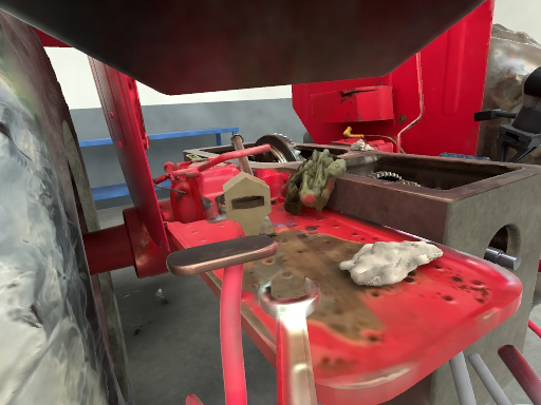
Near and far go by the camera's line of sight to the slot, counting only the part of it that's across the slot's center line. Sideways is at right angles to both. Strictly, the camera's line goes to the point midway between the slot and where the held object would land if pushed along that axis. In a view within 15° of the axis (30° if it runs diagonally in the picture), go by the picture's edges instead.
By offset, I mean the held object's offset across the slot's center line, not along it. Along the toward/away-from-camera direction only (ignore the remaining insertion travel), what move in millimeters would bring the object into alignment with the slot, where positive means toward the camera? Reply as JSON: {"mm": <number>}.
{"mm": -3.2}

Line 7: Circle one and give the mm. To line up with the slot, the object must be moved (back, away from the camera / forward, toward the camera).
Back, away from the camera, 3.2 mm

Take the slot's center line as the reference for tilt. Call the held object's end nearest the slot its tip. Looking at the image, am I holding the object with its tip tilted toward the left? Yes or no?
No

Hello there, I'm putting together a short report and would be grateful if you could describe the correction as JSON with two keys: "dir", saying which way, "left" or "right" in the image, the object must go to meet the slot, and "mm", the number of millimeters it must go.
{"dir": "left", "mm": 3.6}

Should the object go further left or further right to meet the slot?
left

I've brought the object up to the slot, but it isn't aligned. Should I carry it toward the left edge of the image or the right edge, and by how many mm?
The left edge, 3.6 mm
